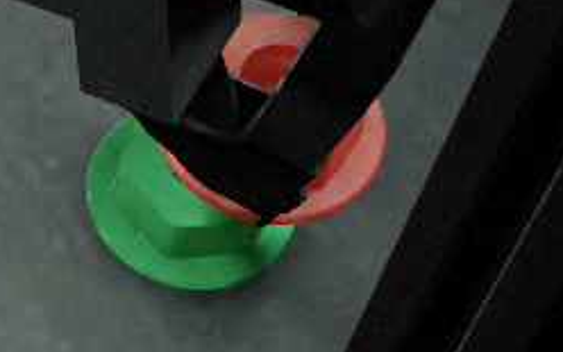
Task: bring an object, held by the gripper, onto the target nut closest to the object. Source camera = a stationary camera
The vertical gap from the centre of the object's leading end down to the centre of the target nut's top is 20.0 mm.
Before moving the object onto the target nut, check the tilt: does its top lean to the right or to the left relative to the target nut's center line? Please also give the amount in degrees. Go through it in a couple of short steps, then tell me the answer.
Bottom at (270, 128)
10 mm back along its center line: (280, 90)
If it were straight, that would be at (283, 92)
The difference has a component of 3.5 px to the left
At about 6.9 px/mm, that's 3.5 / 6.9 = 0.5 mm
Its top leans asin(0.5 / 10) = 3° that way, so its bottom points to the right
Answer: Left, 3 degrees

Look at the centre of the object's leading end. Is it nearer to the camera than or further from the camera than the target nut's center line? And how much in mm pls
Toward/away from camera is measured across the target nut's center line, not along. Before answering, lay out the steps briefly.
Bottom at (270, 128), target nut at (205, 157)
Gap along the axis ≈ 20.0 mm
Pushed straight on, it lands at (245, 197)
Its miss has a component of 24.3 px nearer to the camera
Scale that way ≈ 5.42 px/mm
Offset = 24.3 / 5.42 = 4.5 mm
Answer: Nearer, 4.5 mm
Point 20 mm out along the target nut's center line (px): (227, 88)
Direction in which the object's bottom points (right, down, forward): [-0.16, 0.59, 0.79]
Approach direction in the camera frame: [-0.20, 0.56, 0.81]
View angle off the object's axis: 35 degrees
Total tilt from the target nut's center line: 3 degrees
